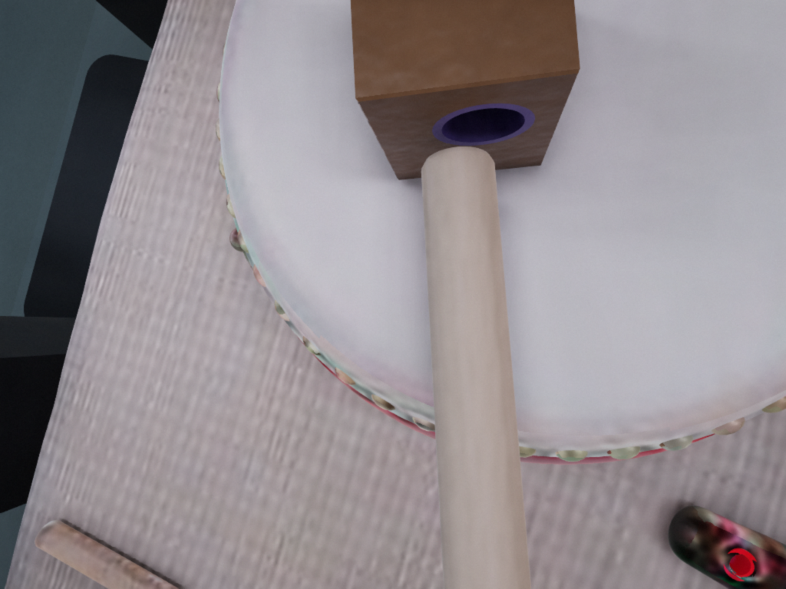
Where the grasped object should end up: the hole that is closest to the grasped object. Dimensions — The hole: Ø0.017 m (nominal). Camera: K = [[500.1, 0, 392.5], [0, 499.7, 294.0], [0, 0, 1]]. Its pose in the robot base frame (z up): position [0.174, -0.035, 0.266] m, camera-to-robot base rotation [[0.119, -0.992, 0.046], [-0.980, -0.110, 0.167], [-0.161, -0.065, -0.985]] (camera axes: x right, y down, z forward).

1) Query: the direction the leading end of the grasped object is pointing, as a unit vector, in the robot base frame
[0.98, 0.18, -0.13]

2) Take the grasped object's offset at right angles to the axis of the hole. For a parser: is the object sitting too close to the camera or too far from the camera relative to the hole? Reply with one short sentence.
It is too far from the camera.

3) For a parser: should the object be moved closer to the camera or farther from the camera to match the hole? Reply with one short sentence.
It should be moved closer to the camera.

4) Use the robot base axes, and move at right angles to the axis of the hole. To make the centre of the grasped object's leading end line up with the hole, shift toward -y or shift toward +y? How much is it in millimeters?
6 mm -y

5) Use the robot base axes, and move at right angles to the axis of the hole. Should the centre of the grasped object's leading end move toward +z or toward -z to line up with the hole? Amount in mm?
4 mm +z

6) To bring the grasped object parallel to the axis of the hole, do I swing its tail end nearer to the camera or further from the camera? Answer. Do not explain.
further

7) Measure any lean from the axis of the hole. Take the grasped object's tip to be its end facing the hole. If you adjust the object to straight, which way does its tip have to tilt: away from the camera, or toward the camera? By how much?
Toward the camera, 7.5 degrees

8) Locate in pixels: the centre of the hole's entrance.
(482, 126)

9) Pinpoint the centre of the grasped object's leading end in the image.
(457, 160)

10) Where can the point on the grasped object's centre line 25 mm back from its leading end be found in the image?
(464, 271)

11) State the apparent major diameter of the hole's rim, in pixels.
84

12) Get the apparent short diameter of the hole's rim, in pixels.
32

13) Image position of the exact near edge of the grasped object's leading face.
(454, 143)

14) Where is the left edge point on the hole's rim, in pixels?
(441, 131)

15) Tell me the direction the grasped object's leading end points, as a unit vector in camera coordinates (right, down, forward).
[-0.04, -0.98, 0.20]

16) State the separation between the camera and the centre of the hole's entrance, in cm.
11.1 cm

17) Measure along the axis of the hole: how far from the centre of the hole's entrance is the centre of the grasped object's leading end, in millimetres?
5 mm

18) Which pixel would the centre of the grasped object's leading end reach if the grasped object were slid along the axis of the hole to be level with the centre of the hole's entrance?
(455, 137)

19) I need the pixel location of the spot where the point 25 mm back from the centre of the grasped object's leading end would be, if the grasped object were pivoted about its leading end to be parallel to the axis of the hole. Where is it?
(464, 274)
